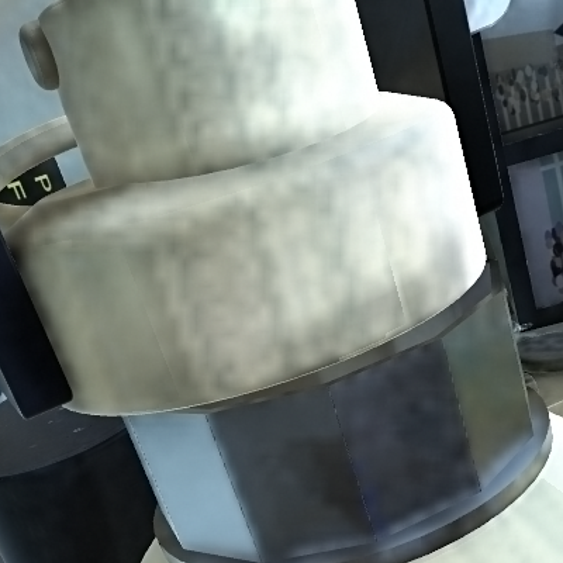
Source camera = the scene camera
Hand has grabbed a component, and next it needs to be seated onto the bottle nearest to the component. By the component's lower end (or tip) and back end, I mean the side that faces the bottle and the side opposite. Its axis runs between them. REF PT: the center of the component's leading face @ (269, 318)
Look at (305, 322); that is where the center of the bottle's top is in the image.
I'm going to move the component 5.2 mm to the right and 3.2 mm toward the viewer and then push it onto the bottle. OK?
Yes. It's already straight, so go ahead.
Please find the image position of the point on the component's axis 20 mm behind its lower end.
(227, 194)
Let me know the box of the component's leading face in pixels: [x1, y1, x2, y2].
[54, 242, 487, 419]
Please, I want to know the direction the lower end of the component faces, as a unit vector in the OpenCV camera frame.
[0.28, 0.88, 0.39]
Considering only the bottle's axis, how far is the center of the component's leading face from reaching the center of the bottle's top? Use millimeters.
1.6 mm
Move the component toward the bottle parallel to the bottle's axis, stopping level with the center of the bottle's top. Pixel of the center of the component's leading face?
(272, 327)
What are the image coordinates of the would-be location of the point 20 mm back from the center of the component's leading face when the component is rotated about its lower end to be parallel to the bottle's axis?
(227, 194)
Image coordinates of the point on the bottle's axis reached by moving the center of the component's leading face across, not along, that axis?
(302, 313)
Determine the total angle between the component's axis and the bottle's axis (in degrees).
1 degree
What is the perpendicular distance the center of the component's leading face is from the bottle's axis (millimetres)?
6.1 mm
